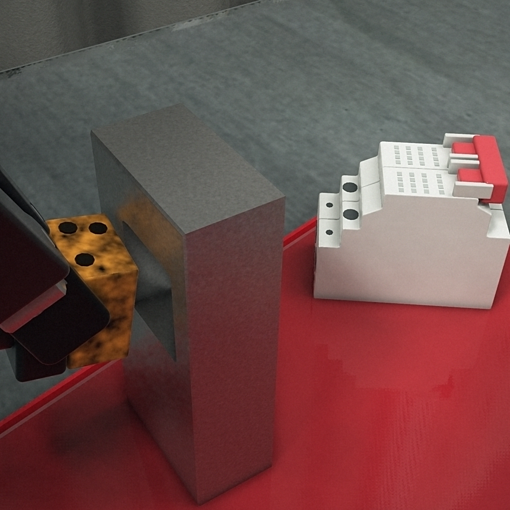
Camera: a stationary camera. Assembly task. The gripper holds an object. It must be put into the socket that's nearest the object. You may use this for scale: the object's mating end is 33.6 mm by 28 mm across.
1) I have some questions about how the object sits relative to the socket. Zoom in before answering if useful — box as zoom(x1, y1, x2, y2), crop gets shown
zoom(0, 110, 310, 420)
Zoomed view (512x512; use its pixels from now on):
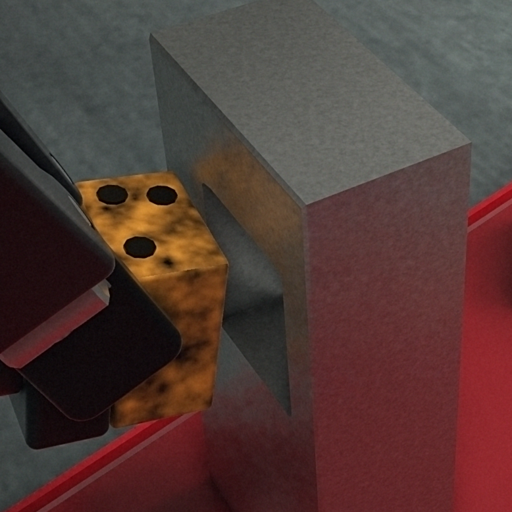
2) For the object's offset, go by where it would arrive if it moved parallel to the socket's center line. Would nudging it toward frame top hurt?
Yes
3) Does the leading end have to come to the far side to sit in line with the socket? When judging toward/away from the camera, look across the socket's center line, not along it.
No
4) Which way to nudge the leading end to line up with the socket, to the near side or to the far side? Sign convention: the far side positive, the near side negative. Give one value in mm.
-8.0
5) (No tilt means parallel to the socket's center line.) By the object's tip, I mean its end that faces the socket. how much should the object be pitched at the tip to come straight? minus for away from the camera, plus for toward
+3°
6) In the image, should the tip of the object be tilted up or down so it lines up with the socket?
up
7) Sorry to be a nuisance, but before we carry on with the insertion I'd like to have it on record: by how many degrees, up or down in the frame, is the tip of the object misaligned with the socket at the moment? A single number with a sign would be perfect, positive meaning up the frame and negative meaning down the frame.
-12°
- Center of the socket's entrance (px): (247, 299)
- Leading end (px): (194, 289)
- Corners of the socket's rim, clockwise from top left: (201, 177), (281, 273), (292, 420), (218, 321)
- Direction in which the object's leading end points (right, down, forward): [0.87, -0.14, 0.47]
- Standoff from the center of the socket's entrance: 5.7 mm
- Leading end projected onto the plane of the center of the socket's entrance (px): (223, 277)
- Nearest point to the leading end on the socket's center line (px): (216, 312)
